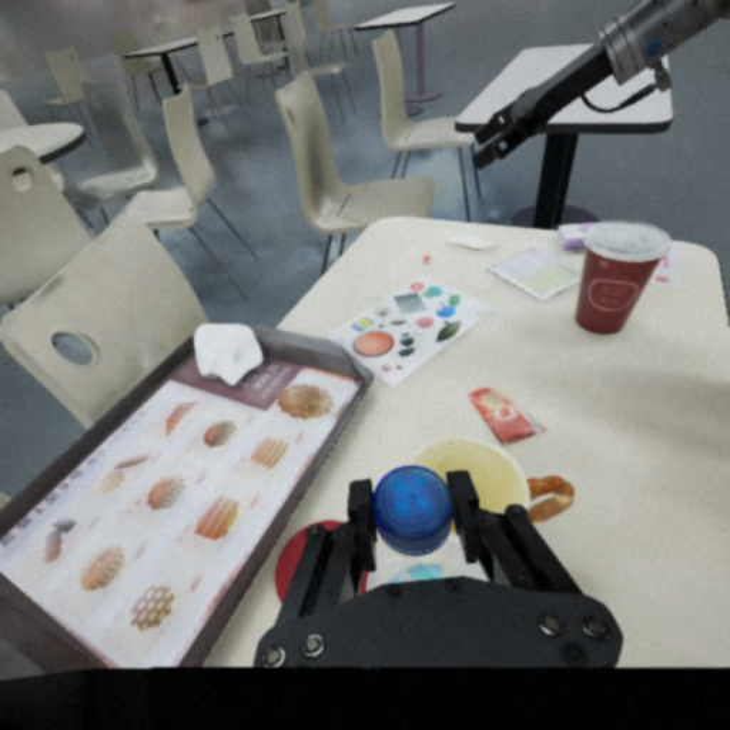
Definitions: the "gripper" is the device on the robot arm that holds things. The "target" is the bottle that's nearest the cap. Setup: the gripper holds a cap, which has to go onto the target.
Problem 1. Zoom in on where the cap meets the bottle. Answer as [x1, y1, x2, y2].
[340, 460, 490, 610]
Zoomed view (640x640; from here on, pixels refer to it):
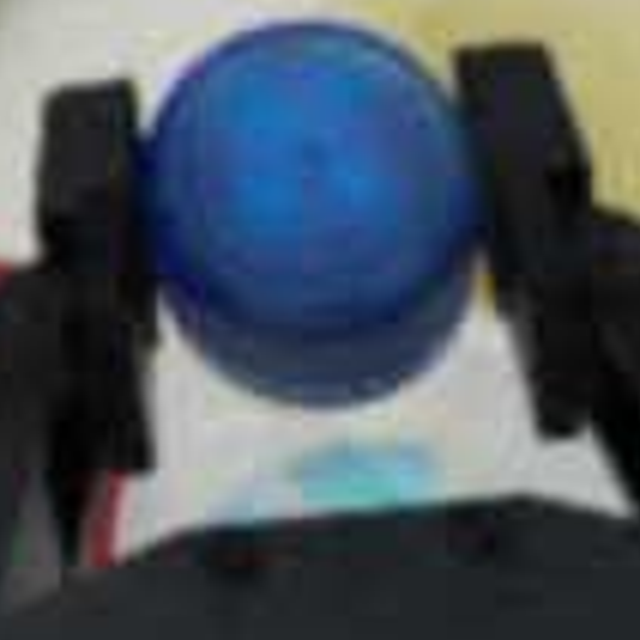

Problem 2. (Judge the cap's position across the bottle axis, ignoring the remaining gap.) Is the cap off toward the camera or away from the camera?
away from the camera

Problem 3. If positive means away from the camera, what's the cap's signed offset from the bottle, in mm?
+6.6 mm

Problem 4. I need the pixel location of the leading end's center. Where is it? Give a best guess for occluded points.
x=314, y=246

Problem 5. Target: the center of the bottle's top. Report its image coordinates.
x=378, y=413

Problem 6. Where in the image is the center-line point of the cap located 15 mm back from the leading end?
x=307, y=172

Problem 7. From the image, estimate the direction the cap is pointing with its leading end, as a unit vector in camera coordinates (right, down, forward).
[0.12, 0.71, 0.70]

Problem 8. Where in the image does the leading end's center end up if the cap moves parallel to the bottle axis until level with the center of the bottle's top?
x=322, y=349
